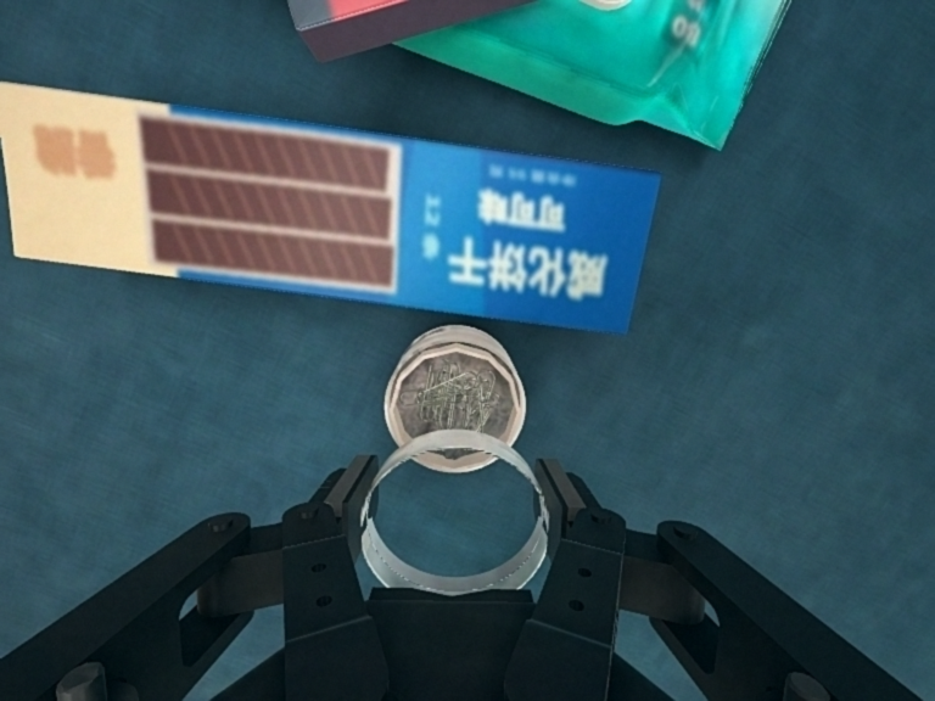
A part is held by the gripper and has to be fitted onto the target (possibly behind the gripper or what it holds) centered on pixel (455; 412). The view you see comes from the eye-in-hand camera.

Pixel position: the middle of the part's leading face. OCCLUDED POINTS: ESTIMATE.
[455, 506]

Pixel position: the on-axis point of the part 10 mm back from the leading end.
[455, 526]

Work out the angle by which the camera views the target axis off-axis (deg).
20.9

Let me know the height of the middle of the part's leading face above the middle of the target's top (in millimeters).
27

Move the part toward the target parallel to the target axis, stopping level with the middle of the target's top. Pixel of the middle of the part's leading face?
[455, 467]

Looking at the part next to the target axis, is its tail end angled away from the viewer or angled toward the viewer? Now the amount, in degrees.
2.0° away

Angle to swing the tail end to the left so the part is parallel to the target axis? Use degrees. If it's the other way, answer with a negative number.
-0.6

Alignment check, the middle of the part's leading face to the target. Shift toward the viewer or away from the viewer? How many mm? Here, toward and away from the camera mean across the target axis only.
24 mm toward
